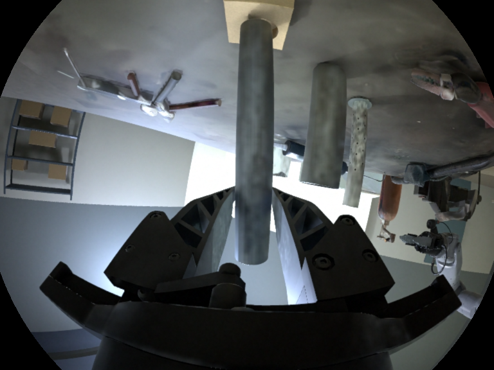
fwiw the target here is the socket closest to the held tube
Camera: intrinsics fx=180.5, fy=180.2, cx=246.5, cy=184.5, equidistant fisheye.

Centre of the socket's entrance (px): (261, 30)
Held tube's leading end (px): (256, 28)
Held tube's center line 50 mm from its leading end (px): (255, 87)
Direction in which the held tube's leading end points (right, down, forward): [0.02, -0.99, -0.14]
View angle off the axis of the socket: 42.5 deg
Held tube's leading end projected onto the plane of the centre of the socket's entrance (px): (257, 23)
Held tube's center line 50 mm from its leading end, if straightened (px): (242, 82)
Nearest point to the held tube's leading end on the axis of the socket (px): (260, 35)
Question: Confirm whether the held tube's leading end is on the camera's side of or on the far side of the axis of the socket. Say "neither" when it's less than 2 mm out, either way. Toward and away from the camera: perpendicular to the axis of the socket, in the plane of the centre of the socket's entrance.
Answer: Camera's side
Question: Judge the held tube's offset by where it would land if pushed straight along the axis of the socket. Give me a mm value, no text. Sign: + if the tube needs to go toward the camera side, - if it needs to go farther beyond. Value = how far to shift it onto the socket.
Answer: -6.7
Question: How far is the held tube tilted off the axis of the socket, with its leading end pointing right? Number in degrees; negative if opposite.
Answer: -9.6
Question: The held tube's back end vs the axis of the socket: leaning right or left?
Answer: Right
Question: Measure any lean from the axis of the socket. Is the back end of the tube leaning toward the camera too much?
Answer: No
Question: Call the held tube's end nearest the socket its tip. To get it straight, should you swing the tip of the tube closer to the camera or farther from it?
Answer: farther
